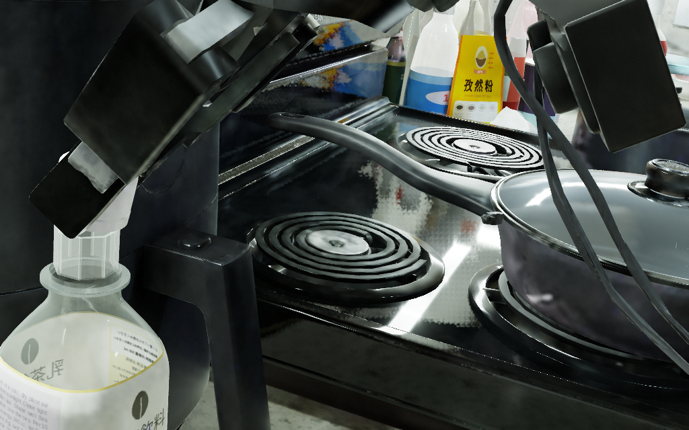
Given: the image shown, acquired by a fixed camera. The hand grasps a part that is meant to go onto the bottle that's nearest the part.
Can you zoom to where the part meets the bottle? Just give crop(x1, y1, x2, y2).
crop(0, 130, 140, 270)
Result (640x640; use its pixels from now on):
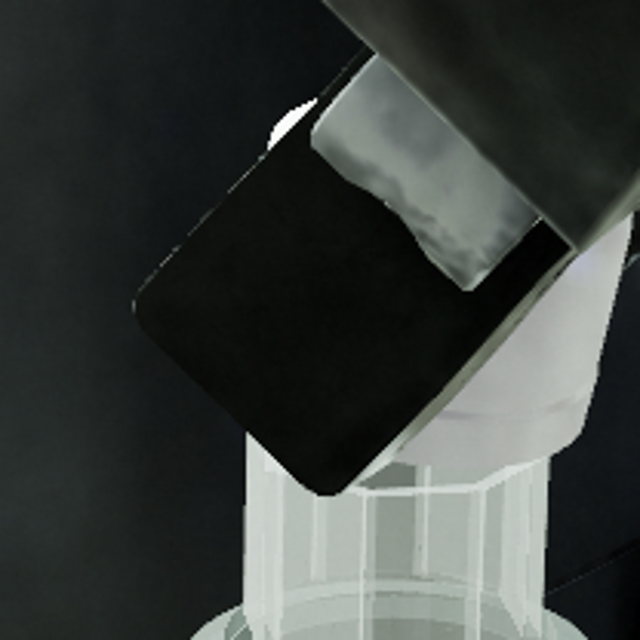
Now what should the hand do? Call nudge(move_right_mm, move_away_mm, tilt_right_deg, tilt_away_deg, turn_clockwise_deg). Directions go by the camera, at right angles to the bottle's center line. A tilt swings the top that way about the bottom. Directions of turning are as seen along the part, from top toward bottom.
nudge(-0.3, 0.3, -11, 5, 0)
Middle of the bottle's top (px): (398, 441)
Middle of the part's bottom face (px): (403, 381)
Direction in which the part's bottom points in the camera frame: [-0.33, 0.87, 0.36]
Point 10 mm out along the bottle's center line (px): (401, 327)
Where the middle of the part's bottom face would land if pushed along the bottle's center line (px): (402, 442)
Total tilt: 11.9°
